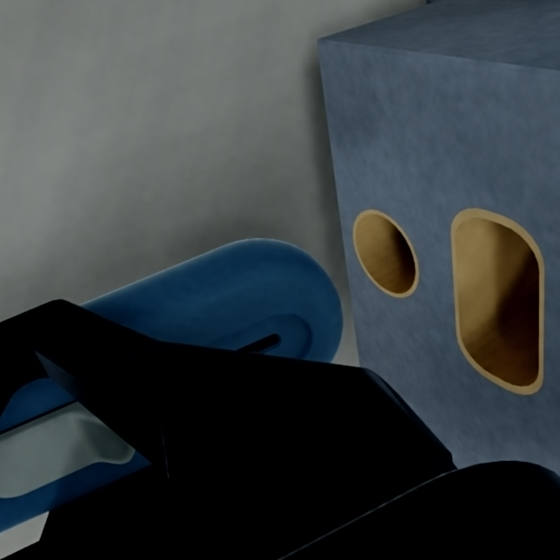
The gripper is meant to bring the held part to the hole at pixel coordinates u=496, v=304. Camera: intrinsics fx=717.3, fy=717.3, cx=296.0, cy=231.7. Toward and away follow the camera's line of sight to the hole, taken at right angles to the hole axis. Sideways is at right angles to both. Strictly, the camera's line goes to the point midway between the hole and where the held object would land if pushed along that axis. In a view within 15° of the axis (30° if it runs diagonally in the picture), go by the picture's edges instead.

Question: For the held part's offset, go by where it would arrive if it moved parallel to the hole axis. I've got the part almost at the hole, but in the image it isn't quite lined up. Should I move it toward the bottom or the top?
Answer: bottom
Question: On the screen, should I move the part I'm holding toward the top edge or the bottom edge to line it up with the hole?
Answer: bottom
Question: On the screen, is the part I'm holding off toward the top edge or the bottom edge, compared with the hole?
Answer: top
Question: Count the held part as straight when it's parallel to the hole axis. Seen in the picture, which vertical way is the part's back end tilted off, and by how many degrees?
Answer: Up, 6.3°
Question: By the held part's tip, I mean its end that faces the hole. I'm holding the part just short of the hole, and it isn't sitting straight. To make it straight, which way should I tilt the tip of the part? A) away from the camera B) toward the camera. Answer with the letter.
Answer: A
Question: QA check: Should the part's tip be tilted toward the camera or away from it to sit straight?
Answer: The tip should be tilted 17.5° away from the camera.
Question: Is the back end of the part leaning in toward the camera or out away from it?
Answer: away
